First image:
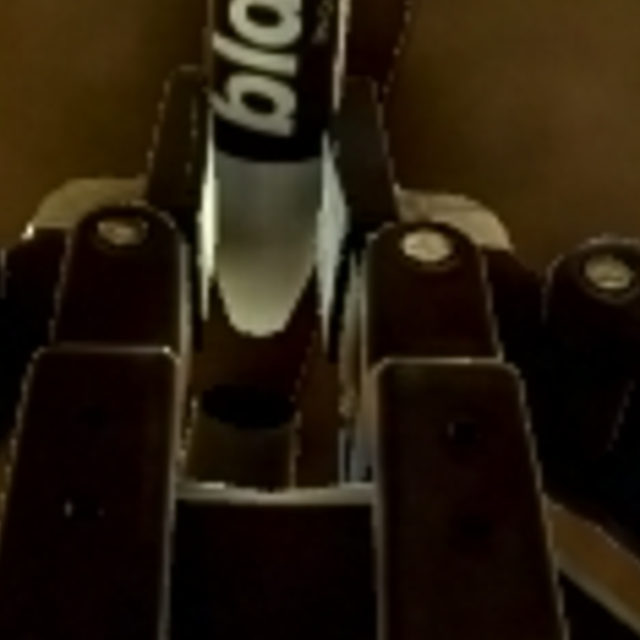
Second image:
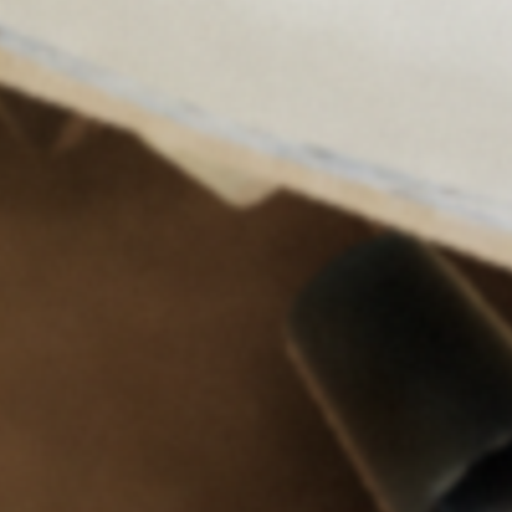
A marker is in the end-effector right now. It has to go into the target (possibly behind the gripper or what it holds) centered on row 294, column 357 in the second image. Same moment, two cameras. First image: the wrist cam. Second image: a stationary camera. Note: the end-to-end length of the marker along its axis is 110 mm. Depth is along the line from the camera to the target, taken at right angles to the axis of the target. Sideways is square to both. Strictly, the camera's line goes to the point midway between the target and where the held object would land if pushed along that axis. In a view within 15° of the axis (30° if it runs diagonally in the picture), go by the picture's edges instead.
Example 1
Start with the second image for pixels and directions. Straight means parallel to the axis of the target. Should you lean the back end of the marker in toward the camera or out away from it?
away
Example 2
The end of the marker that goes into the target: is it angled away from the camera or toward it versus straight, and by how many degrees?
Away from the camera, 13°
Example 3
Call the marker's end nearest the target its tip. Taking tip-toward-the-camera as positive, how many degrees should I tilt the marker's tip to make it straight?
13 degrees
